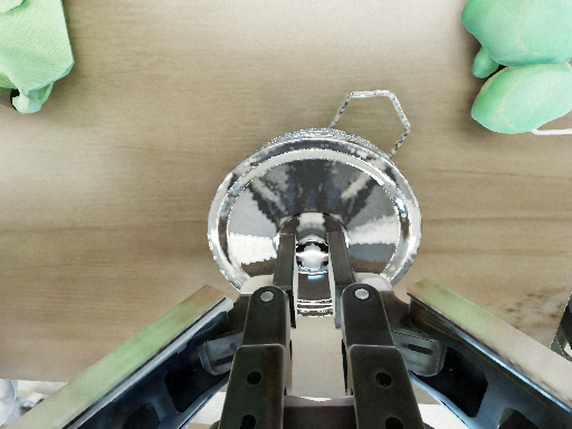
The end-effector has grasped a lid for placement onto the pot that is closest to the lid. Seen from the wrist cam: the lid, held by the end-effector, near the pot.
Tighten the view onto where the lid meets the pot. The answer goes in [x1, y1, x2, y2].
[160, 70, 470, 380]
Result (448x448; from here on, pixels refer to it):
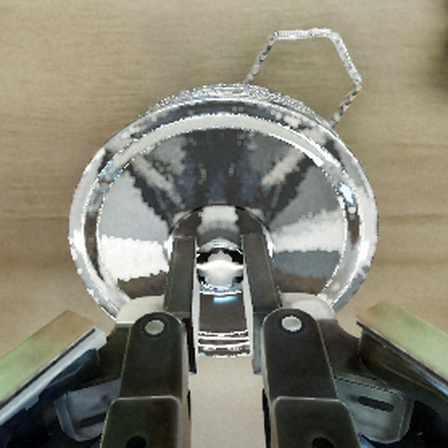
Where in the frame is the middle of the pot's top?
(224, 222)
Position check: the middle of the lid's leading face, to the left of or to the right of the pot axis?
Left
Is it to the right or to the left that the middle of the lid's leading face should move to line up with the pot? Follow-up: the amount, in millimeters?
2.2 mm right
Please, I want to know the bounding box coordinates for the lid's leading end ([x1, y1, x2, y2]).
[70, 93, 375, 352]
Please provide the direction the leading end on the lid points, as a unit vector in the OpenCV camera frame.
[0.06, -0.48, 0.87]
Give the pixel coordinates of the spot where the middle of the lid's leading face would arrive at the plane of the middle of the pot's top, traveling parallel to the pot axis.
(218, 221)
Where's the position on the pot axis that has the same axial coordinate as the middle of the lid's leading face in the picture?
(225, 246)
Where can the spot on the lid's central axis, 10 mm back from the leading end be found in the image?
(219, 263)
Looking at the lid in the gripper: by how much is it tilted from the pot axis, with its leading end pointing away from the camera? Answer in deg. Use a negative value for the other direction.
-8.0
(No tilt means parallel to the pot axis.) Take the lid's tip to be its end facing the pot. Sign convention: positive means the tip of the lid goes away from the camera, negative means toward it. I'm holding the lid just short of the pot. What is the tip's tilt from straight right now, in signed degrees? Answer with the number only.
-8.0
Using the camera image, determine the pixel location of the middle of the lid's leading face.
(219, 245)
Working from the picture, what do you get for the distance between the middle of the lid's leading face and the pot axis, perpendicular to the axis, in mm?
2.3
